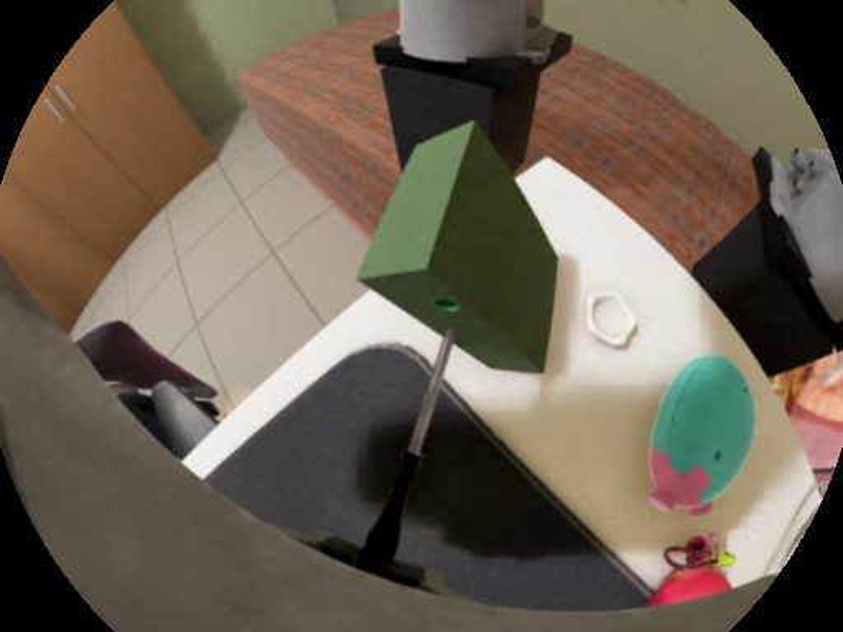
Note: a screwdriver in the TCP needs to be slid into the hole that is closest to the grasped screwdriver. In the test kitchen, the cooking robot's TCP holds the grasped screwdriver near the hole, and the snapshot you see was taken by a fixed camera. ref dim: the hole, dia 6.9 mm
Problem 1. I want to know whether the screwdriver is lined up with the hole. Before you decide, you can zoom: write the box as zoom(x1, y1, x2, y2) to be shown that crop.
zoom(360, 290, 540, 470)
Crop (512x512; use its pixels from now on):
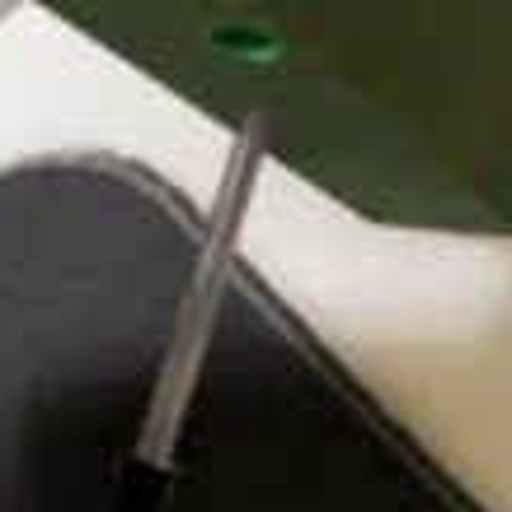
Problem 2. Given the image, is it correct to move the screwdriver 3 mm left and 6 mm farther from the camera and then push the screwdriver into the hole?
No. That move goes the wrong way. Shift the screwdriver 3 mm left and 6 mm closer to the camera. Then slide it straight in.
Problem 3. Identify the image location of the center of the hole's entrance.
(244, 43)
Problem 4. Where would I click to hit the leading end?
(261, 102)
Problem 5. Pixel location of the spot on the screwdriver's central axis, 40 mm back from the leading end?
(137, 499)
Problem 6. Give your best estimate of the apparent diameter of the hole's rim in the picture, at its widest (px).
73 px
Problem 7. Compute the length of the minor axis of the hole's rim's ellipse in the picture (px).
27 px
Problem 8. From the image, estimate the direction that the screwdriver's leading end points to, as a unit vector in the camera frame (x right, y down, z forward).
[0.30, -0.91, 0.29]
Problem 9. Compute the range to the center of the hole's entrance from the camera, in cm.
8.1 cm
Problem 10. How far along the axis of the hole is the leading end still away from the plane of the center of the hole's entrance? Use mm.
3 mm
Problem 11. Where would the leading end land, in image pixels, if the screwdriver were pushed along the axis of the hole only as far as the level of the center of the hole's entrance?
(270, 71)
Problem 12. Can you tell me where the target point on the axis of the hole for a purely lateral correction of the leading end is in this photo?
(235, 75)
